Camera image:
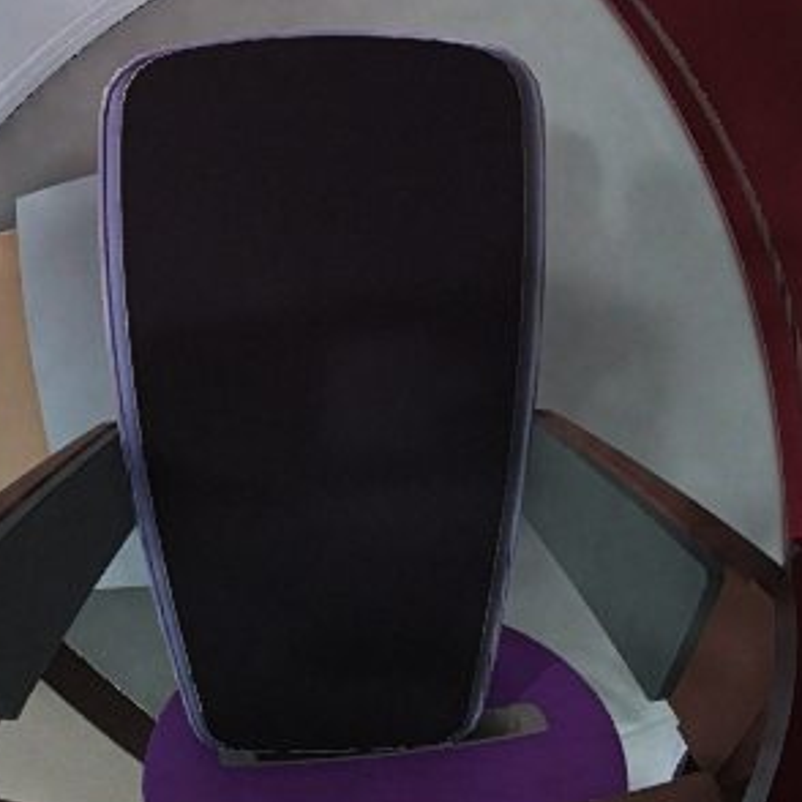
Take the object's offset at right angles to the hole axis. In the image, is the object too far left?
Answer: Yes
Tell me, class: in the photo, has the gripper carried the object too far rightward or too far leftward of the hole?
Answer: It has carried it too far leftward.
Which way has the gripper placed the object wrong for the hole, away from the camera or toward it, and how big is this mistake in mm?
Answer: Toward the camera, 1.9 mm.
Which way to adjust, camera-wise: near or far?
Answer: Far.
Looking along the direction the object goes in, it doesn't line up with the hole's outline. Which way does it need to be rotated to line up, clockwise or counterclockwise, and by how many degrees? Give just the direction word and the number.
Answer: counterclockwise 3
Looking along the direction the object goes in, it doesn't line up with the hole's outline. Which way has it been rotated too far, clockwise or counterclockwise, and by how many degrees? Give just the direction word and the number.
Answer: clockwise 3
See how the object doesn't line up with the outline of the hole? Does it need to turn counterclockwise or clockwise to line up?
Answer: counterclockwise
